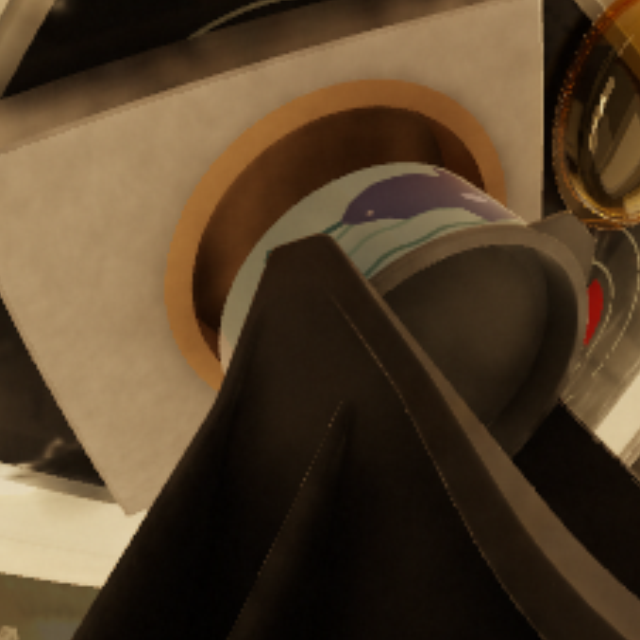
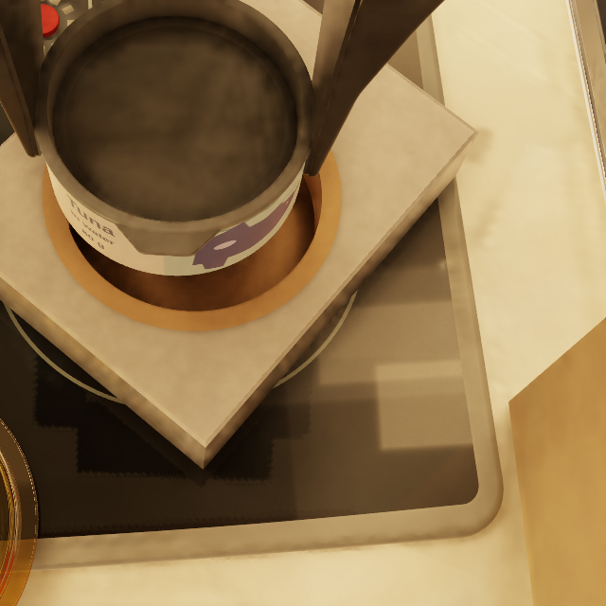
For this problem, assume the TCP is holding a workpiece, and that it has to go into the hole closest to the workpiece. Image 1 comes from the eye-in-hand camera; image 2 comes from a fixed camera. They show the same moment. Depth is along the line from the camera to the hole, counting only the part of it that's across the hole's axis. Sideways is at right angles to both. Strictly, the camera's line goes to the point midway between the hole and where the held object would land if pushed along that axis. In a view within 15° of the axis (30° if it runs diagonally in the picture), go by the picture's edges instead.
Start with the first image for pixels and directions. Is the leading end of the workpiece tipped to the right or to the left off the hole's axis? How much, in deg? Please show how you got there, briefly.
Leading end at (372, 312)
10 mm back along its center line: (397, 339)
If it were straight, that would be at (396, 340)
The difference has a component of 1.0 px to the right
At about 5.2 px/mm, that's 1.0 / 5.2 = 0.2 mm
Its back end leans asin(0.2 / 10) = 1° that way, so its leading end points to the left
So: 1° left
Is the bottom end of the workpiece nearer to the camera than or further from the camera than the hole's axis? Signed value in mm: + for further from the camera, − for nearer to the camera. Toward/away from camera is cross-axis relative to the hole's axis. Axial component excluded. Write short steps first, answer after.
The first image: leading end at (372, 312), hole at (353, 265)
The second image: leading end at (177, 158), hole at (194, 189)
Let g be the gap along the axis, d the offset away from the first image's camera, and s the offset to the right in the first image
s ≈ -3.4 mm
In the first image it looks 9.7 mm out along the axis: 0.66 g + 0.75 d + 0.01 s = 9.7
In the second image it looks -4.6 mm across the axis (right is positive): -0.97 d - 0.24 s = -4.6
Solving: g = 8.4 mm, d = 5.6 mm
So: 5.6
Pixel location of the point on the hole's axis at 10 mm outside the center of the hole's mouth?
(375, 290)
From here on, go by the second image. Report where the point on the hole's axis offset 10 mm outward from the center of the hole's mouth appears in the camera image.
(194, 172)
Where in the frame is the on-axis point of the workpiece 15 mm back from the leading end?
(176, 131)
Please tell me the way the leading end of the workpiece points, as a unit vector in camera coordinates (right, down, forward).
[-0.10, 0.32, 0.94]
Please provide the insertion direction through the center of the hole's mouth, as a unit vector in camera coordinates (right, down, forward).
[-0.11, 0.34, 0.93]
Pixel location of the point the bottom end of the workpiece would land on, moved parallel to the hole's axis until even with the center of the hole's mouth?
(177, 173)
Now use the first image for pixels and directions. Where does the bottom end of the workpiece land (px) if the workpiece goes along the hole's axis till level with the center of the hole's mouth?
(353, 290)
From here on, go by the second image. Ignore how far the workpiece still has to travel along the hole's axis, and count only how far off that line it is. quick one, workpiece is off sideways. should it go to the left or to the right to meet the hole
to the right
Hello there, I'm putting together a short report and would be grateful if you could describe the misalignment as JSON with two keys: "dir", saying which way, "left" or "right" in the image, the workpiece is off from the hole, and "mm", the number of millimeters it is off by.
{"dir": "left", "mm": 4.5}
